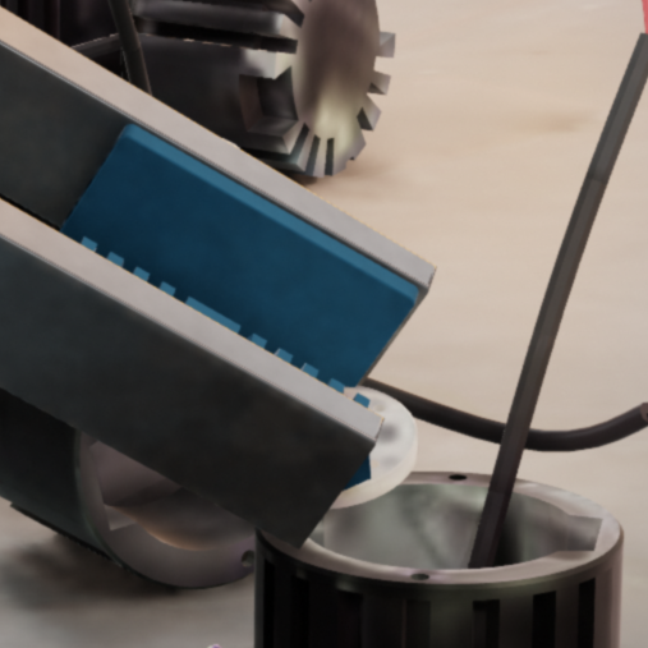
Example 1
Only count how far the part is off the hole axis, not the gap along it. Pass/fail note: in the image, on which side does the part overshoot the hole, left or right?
Left
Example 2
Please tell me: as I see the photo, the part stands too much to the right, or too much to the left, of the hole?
Too much to the left
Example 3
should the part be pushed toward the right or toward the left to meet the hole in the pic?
toward the right
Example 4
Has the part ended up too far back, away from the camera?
Yes
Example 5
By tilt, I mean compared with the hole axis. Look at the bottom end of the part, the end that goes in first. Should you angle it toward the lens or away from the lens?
toward
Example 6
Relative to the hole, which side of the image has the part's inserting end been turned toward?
Right
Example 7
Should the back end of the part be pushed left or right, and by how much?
Right, 4°
